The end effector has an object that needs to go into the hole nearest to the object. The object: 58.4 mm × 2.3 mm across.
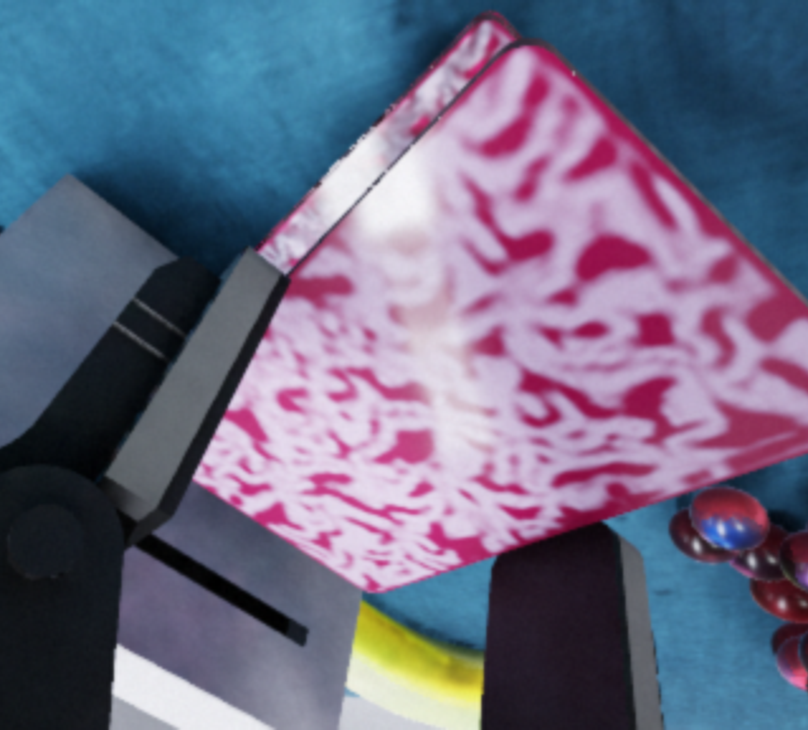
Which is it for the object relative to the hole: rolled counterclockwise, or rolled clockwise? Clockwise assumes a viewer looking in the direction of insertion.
clockwise
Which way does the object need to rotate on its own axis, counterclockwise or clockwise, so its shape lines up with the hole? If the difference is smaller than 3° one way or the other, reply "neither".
neither
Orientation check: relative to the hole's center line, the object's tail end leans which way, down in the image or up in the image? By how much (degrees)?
up, 1.4°
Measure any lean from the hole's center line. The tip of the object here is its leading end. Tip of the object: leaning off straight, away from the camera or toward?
Away
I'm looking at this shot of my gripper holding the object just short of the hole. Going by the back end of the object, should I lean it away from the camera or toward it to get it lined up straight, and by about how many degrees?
Away from the camera, 3.0°
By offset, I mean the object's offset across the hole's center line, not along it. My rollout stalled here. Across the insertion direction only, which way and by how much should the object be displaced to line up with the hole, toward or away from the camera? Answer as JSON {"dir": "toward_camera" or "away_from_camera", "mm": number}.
{"dir": "toward_camera", "mm": 6.9}
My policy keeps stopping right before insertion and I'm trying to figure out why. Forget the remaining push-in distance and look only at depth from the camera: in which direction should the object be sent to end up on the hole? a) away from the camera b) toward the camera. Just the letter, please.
b
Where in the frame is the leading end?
(260, 517)
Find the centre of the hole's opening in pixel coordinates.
(180, 562)
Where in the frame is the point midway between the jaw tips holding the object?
(407, 443)
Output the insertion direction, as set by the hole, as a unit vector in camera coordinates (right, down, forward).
[-0.59, 0.46, 0.66]
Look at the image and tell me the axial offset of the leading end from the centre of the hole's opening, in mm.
21.8 mm
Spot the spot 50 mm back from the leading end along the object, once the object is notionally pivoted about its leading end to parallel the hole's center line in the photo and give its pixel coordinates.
(461, 412)
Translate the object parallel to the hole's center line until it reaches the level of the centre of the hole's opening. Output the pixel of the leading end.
(204, 547)
